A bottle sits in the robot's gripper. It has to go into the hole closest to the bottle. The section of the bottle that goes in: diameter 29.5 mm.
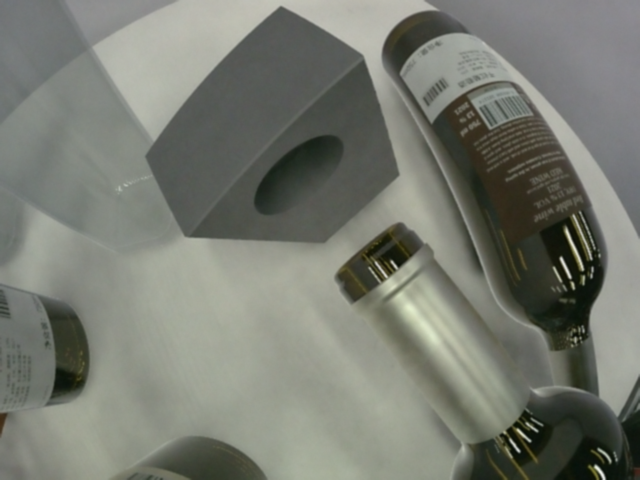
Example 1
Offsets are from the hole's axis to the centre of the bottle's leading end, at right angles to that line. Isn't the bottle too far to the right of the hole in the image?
Yes

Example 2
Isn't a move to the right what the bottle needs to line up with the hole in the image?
No

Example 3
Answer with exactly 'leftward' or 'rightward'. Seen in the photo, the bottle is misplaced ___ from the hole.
rightward

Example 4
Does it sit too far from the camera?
Yes.

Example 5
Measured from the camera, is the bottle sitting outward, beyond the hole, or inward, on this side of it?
Outward

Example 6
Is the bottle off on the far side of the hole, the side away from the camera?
Yes
